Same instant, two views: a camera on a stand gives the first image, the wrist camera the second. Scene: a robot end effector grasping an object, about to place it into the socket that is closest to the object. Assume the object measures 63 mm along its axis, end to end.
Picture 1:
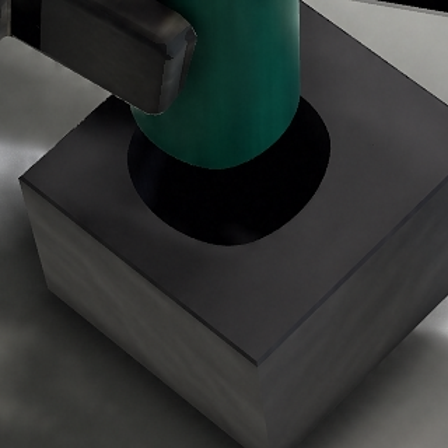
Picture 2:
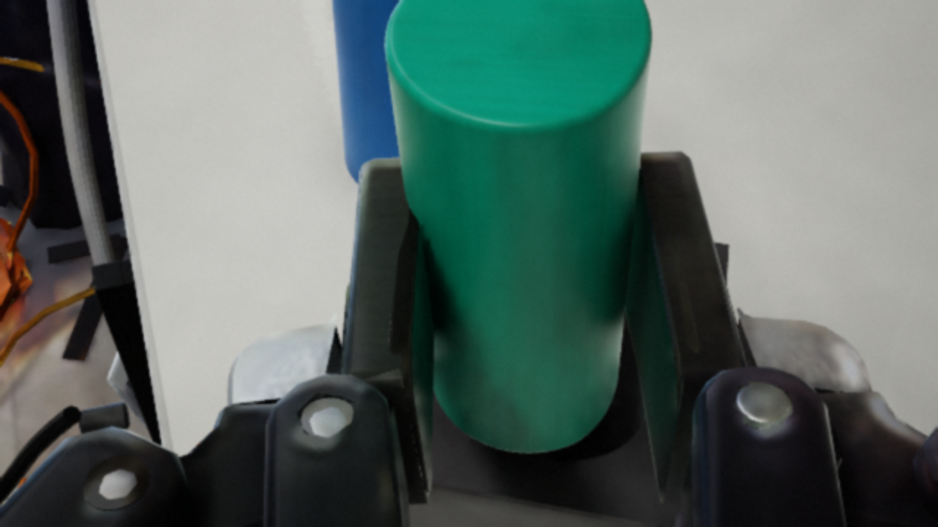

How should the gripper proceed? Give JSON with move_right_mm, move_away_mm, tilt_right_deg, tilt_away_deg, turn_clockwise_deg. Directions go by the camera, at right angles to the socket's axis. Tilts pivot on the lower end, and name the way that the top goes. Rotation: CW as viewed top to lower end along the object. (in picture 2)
{"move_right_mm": 4.0, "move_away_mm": 6.1, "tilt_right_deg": 5, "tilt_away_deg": 0, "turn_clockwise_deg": 0}
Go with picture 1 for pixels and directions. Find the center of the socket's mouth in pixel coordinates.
(229, 157)
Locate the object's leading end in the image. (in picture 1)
(215, 101)
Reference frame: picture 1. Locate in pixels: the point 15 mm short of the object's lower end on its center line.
(211, 43)
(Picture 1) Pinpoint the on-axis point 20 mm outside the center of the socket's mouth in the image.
(219, 88)
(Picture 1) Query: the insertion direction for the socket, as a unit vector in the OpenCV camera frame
[0.06, 0.50, 0.87]
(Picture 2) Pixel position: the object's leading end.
(526, 370)
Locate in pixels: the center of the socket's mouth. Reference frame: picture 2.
(554, 363)
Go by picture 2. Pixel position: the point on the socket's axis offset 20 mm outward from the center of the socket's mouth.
(567, 283)
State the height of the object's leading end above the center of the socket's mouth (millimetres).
6.0
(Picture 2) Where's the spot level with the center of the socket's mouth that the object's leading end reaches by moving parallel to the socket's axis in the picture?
(523, 392)
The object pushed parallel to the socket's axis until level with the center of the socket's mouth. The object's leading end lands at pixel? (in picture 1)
(218, 122)
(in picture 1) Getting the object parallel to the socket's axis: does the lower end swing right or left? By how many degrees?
3° right
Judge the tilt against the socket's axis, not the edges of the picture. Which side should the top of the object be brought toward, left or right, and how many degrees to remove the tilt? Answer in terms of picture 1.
Left, 3°
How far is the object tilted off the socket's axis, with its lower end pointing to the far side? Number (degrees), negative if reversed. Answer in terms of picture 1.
-3
